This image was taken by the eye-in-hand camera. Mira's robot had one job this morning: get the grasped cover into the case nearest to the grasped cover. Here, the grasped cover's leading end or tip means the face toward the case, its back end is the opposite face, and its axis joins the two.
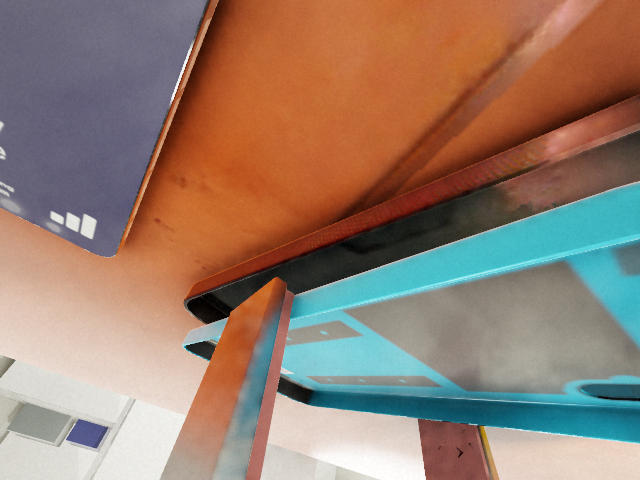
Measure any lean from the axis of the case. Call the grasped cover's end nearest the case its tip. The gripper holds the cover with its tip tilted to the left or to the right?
The tip is tilted to the right.

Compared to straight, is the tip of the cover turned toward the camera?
Yes

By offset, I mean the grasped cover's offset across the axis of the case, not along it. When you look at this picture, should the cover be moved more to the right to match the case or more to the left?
right

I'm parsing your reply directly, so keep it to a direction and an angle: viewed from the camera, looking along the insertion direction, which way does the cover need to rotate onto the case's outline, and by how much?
clockwise 11°

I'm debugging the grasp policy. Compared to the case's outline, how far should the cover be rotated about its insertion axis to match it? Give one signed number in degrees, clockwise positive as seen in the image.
11°

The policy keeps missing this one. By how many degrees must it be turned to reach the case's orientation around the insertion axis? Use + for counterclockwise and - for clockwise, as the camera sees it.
-11°
